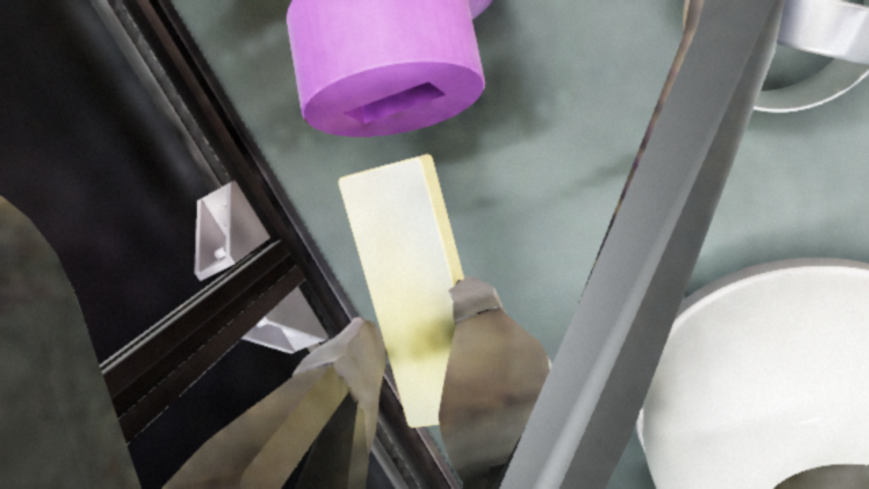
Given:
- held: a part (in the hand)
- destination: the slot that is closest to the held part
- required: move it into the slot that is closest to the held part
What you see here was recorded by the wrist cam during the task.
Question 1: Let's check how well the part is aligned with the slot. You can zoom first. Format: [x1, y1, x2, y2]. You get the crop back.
[160, 30, 600, 470]
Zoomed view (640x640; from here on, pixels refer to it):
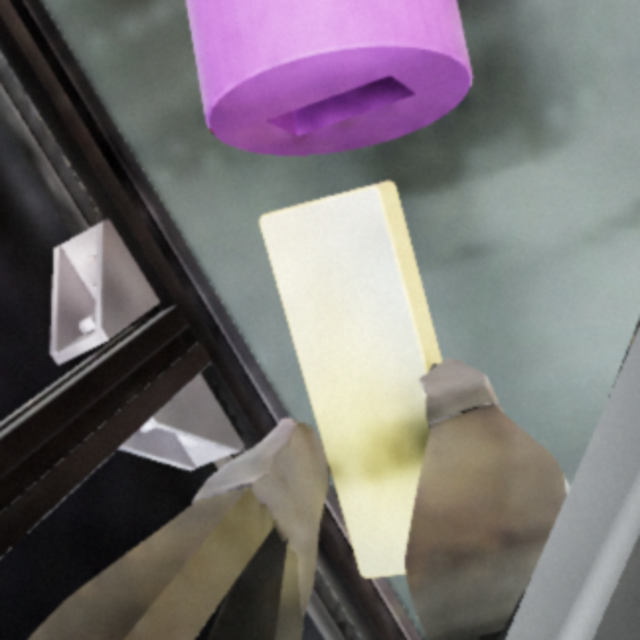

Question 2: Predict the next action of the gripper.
Tilt the part's rear end 5° to the left and 17° toward the viewer, pivoting on its leading end. Roll it 3° anticlockwise, as seen from its rear end. Shift the part 6.1 mm to the right and 2.0 mm toward the viewer. Then slide it straight in.

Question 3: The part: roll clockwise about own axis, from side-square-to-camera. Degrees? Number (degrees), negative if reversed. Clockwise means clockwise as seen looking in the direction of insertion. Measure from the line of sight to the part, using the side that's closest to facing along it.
-22

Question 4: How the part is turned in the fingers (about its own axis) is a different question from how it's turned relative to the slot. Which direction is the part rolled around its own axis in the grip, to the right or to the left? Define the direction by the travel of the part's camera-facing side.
left

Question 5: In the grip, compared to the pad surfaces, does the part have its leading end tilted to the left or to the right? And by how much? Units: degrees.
5° right
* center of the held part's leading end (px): (326, 197)
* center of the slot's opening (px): (341, 107)
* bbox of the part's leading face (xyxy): [256, 179, 394, 216]
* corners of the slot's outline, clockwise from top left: (265, 120), (390, 75), (416, 94), (297, 136)
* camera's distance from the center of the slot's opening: 19.0 cm
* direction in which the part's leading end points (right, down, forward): [-0.26, -0.96, -0.14]
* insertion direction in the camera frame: [-0.18, -0.97, 0.16]
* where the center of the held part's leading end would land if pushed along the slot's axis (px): (311, 116)
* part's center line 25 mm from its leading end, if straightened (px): (348, 323)
